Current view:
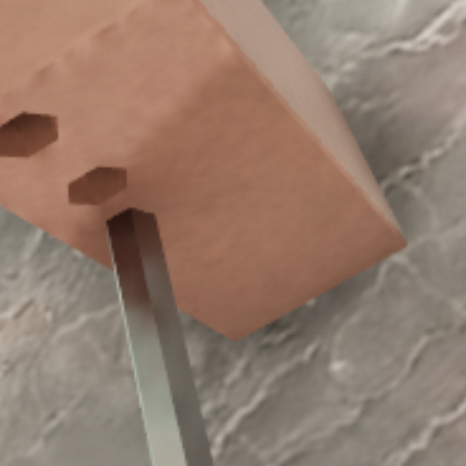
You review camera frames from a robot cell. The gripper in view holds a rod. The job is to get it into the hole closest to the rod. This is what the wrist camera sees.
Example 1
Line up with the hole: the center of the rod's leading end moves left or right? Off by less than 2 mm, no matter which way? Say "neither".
neither
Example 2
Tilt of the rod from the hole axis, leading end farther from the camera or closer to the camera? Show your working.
If it were straight, the rod would be seen about 61° from end-on
It's seen about 47° from end-on
Its tail end leans 61 - 47 = 14° closer to the camera, so its leading end points farther from the camera
Answer: Farther
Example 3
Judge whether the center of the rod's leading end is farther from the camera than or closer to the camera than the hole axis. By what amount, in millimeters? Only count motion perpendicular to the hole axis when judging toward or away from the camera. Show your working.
Leading end at (131, 227), hole at (97, 186)
Gap along the axis ≈ 3.0 mm
Pushed straight in, it lands at (120, 200)
Its miss has a component of 21.6 px farther from the camera
Scale that way ≈ 5.55 px/mm
Offset = 21.6 / 5.55 = 3.9 mm
Answer: 3.9 mm farther
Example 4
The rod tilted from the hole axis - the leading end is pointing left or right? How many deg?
7° right
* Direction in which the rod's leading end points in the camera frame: [-0.21, -0.76, 0.61]
